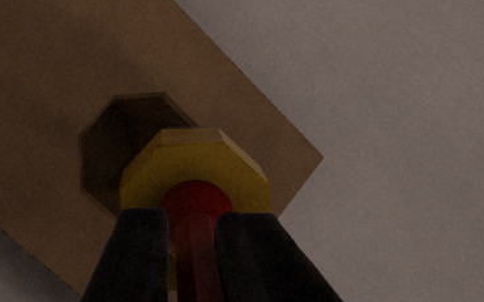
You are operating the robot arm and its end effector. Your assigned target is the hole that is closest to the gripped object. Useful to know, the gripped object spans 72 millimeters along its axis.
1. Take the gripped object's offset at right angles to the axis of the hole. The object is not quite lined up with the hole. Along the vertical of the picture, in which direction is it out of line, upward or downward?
Upward
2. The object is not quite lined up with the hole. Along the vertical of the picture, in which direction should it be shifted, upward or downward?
Downward
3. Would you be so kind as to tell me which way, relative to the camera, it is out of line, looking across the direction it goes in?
Away from the camera
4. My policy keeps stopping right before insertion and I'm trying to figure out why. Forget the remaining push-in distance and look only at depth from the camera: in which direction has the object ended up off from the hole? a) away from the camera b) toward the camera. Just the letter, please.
a
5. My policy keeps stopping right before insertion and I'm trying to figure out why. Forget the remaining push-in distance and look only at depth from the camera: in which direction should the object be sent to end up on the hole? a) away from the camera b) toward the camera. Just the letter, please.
b
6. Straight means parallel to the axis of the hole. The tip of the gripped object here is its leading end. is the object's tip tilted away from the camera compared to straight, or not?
yes
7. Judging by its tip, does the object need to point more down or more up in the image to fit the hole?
down
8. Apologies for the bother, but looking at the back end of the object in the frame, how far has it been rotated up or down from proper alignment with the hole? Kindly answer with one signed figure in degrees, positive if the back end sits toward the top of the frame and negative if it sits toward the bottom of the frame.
-12°
